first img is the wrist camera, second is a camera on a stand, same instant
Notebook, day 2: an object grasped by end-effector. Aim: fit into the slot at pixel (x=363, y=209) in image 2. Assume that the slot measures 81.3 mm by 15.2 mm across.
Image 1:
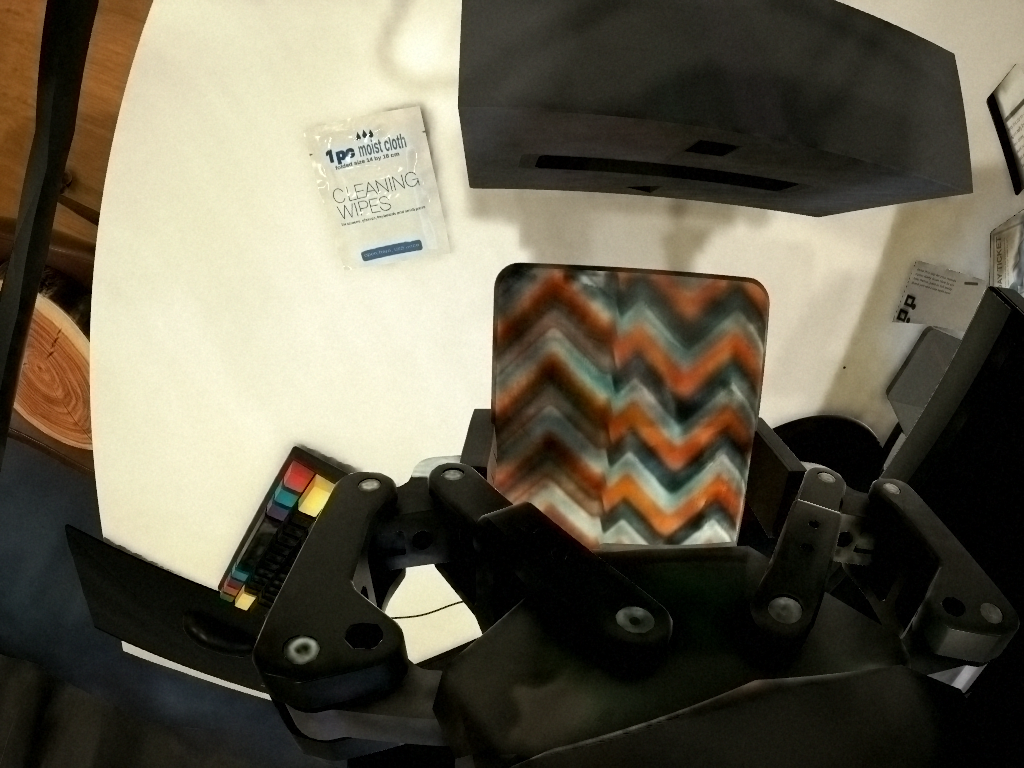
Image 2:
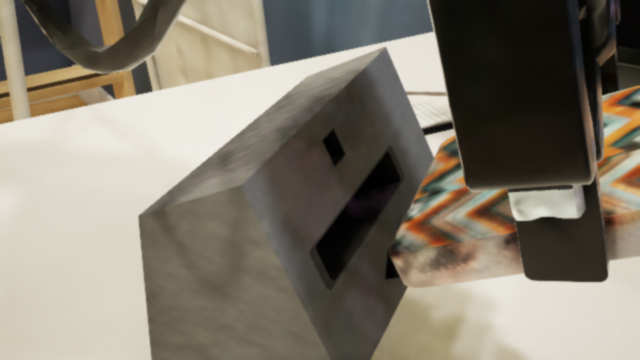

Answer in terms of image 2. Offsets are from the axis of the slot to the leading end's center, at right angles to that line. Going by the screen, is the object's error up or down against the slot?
The error is down on the screen.

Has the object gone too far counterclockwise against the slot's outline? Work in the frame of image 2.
Yes

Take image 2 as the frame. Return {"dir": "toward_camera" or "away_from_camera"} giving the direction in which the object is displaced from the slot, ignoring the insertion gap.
{"dir": "toward_camera"}

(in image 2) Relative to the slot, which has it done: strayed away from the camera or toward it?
toward

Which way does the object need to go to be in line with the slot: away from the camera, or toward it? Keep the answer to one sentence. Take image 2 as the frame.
It needs to go away from the camera.
